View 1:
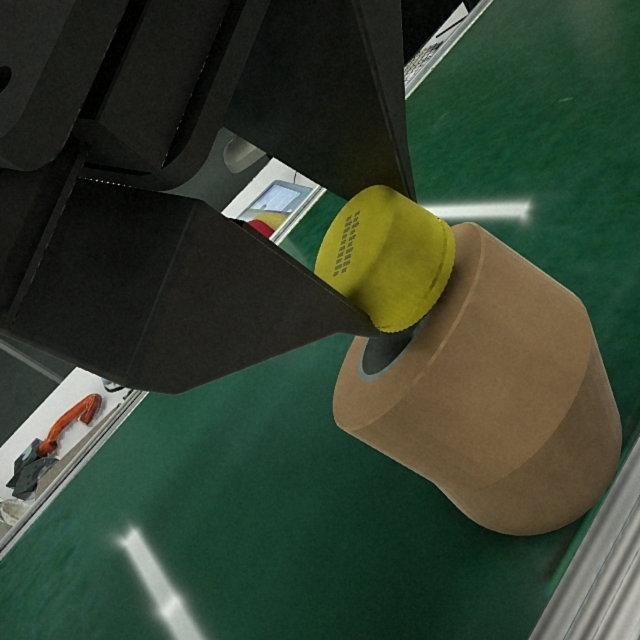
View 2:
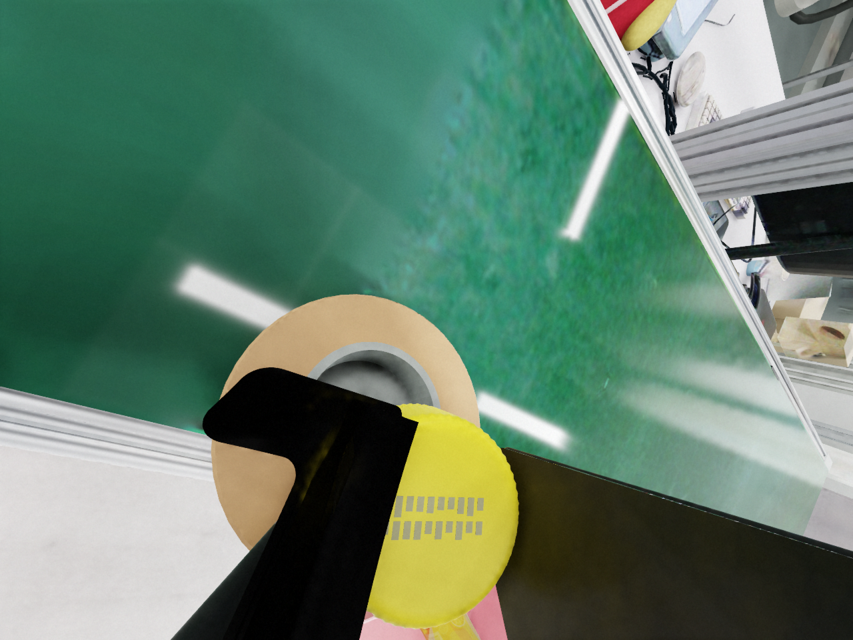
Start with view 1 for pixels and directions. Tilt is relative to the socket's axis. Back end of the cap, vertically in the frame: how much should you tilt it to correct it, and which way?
5.5°, up

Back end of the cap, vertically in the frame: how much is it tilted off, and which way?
5.5°, down

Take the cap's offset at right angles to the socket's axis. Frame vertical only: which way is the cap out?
Toward the top

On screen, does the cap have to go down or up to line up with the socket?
Down

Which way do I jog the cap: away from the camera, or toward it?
away

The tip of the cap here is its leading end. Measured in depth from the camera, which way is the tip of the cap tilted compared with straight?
Away from the camera

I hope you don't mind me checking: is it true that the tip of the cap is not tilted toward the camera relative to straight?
Yes

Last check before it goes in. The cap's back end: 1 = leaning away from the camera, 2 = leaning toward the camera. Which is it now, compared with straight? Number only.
2
